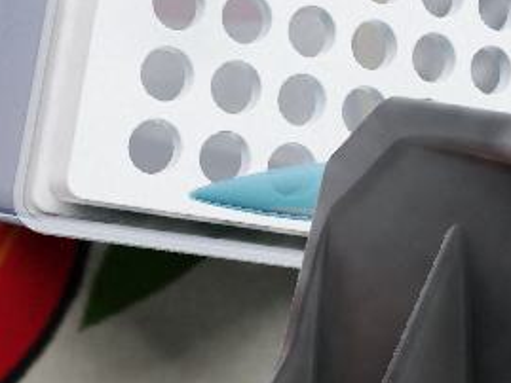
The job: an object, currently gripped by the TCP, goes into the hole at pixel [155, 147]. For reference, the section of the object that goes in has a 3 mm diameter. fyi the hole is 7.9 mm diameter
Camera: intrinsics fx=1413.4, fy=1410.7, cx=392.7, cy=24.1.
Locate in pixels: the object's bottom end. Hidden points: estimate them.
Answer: (193,194)

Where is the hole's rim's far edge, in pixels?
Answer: (182,147)

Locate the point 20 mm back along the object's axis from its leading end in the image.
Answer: (247,193)

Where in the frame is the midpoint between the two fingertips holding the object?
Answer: (406,148)

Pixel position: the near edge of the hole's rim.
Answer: (128,147)

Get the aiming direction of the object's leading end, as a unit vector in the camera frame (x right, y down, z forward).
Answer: [-0.47, 0.11, 0.88]

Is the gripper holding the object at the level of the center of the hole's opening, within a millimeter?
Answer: No

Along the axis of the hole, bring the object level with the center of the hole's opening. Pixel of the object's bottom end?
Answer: (185,194)

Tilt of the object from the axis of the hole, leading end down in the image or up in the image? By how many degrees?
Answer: 1 deg down

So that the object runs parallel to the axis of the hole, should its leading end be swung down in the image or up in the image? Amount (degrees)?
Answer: 1 deg up

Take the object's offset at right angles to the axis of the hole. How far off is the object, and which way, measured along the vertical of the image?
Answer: 6.7 mm toward the bottom

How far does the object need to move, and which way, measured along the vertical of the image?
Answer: 6.7 mm toward the top

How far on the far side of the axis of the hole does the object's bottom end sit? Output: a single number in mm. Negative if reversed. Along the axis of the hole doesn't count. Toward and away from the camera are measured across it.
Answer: +4.3

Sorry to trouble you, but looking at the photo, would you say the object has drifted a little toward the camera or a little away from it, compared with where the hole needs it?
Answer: away

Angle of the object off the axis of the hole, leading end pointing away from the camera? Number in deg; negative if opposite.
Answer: -1

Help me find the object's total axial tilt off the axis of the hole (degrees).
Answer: 1
